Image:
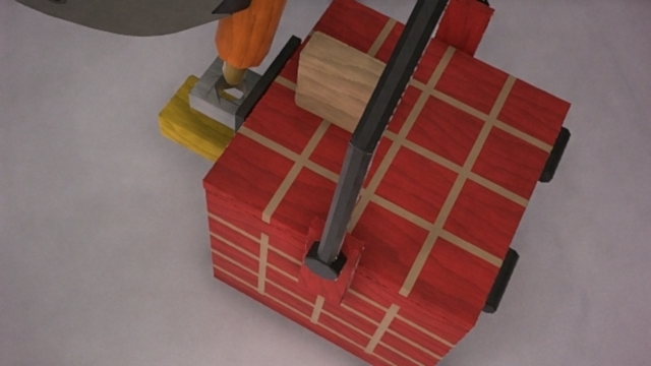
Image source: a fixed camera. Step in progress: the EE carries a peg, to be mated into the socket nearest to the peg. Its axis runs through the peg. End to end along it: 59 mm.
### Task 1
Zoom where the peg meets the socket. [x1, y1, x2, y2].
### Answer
[180, 10, 300, 130]
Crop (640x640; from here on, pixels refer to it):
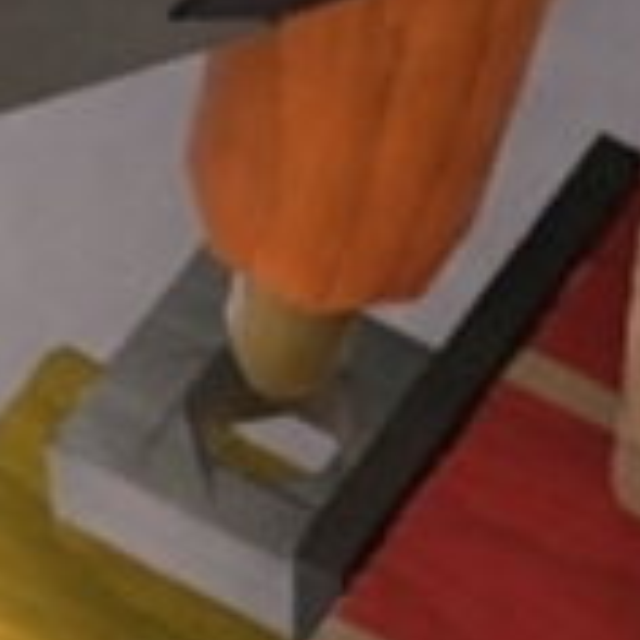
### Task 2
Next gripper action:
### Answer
Tilt the peg's tail end 10 degrees left and 3 degrees farther from the camera, pivoting on its bottom. Then guide it straight in.
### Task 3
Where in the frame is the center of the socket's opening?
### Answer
(274, 408)
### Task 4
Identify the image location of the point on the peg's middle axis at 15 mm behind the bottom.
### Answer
(325, 204)
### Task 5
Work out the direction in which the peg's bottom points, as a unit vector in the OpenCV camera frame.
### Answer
[-0.27, 0.41, 0.87]
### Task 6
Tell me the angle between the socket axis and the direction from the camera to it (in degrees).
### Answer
36
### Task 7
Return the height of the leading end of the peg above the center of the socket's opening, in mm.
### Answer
3.2
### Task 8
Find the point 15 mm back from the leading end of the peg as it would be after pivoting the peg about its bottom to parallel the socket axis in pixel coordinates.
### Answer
(272, 186)
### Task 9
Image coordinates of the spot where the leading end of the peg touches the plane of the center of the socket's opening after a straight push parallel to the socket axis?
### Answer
(277, 410)
